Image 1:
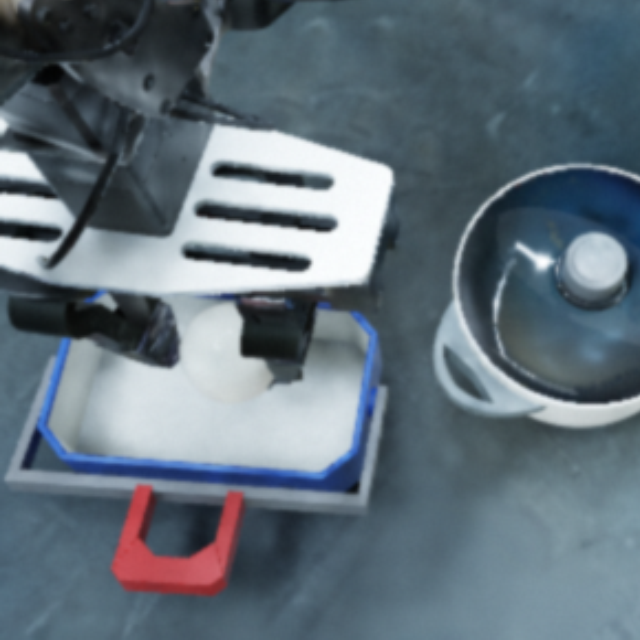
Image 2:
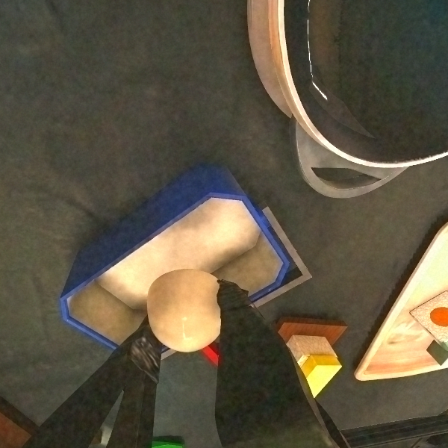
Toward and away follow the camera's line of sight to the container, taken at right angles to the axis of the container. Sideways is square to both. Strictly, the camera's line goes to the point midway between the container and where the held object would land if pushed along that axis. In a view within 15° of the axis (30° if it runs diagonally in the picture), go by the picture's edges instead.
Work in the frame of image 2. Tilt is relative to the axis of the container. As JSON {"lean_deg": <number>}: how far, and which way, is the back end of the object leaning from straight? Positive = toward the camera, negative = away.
{"lean_deg": -4}
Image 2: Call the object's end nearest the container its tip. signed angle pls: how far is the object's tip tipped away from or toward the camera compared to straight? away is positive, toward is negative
-4°
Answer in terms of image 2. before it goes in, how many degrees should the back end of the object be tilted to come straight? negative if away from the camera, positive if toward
+4°
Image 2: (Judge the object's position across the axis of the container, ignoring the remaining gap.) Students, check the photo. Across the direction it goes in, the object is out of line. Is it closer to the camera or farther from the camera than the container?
Closer
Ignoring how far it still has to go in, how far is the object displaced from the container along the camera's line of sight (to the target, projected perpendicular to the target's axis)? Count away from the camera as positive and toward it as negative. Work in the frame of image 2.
-9.8 mm
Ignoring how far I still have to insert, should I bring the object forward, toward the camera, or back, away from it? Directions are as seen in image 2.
I should bring it back.
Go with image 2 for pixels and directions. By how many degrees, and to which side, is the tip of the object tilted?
5° to the right
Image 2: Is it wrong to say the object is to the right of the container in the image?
No
